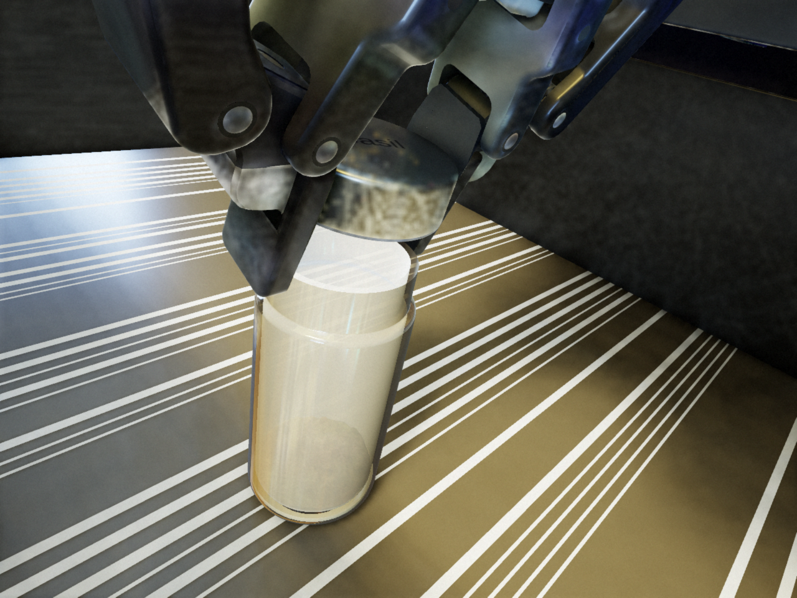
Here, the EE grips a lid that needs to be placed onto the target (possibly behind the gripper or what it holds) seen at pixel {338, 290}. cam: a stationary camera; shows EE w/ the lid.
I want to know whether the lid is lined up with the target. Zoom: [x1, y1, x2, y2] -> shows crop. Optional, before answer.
[220, 90, 530, 400]
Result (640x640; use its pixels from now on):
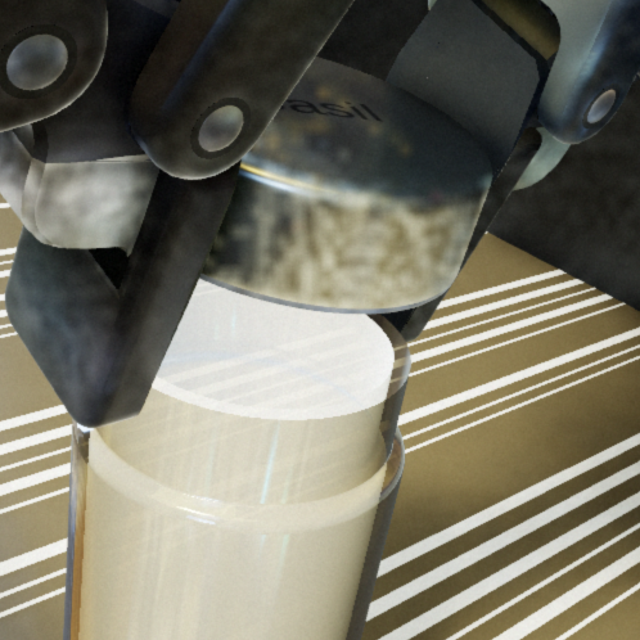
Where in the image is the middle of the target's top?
(245, 414)
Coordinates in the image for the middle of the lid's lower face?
(282, 217)
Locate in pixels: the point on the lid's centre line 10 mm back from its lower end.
(302, 138)
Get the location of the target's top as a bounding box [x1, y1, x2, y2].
[79, 336, 403, 513]
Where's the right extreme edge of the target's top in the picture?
(404, 438)
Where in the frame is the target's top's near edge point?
(230, 512)
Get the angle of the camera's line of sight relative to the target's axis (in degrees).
58
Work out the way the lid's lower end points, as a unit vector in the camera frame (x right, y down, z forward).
[-0.27, 0.79, 0.55]
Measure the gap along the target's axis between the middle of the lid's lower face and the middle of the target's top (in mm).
27.0
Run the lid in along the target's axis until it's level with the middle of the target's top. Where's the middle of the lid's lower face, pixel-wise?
(254, 407)
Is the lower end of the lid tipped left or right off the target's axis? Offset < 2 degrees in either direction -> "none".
left
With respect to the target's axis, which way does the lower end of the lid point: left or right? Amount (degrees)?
5 degrees left
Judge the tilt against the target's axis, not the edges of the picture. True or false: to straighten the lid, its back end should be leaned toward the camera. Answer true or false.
false
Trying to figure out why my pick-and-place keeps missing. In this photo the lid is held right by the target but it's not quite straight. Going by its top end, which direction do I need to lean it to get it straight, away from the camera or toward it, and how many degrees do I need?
Away from the camera, 3°
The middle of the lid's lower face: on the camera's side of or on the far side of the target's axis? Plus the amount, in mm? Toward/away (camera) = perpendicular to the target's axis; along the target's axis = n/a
2.2 mm to the far side
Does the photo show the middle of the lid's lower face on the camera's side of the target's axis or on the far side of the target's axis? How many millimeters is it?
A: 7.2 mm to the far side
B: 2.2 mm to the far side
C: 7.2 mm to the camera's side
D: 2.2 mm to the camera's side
B
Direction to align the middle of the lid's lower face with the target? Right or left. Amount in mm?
1.0 mm left
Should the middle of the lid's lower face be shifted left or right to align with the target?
left
